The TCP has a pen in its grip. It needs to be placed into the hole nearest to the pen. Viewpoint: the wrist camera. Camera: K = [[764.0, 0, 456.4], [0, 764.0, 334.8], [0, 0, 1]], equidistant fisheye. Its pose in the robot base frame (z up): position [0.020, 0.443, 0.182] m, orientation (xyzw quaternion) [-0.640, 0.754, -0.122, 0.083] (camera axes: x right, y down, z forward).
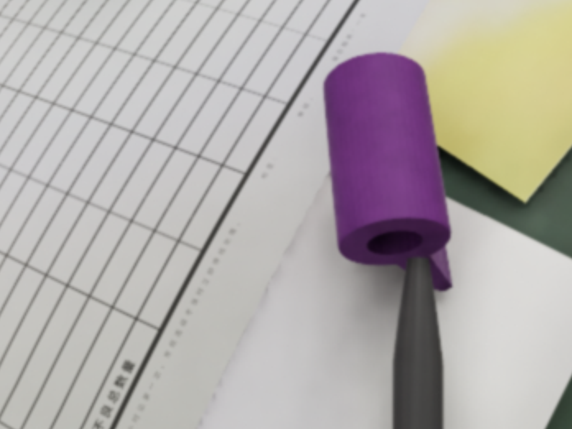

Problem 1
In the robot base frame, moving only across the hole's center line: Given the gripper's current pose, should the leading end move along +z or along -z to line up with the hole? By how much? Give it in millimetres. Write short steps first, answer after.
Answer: Move right ≈ -4.4 mm, along [-0.02, -1.00, 0.02]
Move to the far side ≈ -2.2 mm, along [0.00, -0.02, -1.00]
z: -4.4 × 0.02 + -2.2 × -1.0 = 2.1 mm
Final answer: +z, 2.1 mm

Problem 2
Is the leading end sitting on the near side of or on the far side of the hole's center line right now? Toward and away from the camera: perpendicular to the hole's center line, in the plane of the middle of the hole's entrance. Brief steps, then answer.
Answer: Leading end at (418, 257), hole at (394, 243)
Gap along the axis ≈ 3.1 mm
Pushed straight in, it lands at (416, 244)
Its miss has a component of 4.2 px to the far side
Scale that way ≈ 1.91 px/mm
Offset = 4.2 / 1.91 = 2.2 mm
Final answer: far side

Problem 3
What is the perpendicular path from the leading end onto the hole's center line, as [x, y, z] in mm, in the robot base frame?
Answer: [0.1, 4.4, 2.1]

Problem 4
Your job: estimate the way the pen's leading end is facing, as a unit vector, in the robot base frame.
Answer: [0.97, -0.15, 0.21]

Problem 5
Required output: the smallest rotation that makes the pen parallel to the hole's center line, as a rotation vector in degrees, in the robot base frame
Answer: [0, 12, 8]

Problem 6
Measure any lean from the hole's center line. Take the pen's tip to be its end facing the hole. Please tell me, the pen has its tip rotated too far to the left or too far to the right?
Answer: Too far to the right.

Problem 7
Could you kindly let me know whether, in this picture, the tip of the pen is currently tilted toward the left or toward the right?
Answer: The tip is tilted toward the right.

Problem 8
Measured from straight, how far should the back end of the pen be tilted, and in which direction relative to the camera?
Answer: 12°, toward the camera

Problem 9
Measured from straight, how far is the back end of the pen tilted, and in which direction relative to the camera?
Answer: 12°, away from the camera

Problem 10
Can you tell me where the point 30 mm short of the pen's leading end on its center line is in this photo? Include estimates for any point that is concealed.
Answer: (417, 401)

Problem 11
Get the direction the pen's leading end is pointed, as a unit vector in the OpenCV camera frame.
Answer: [0.00, -1.00, 0.08]

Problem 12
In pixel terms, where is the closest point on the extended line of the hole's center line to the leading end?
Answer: (396, 256)

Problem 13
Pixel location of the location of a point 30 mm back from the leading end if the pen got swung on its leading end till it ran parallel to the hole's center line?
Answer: (438, 396)

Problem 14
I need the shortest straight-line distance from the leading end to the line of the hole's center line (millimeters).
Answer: 4.9 mm
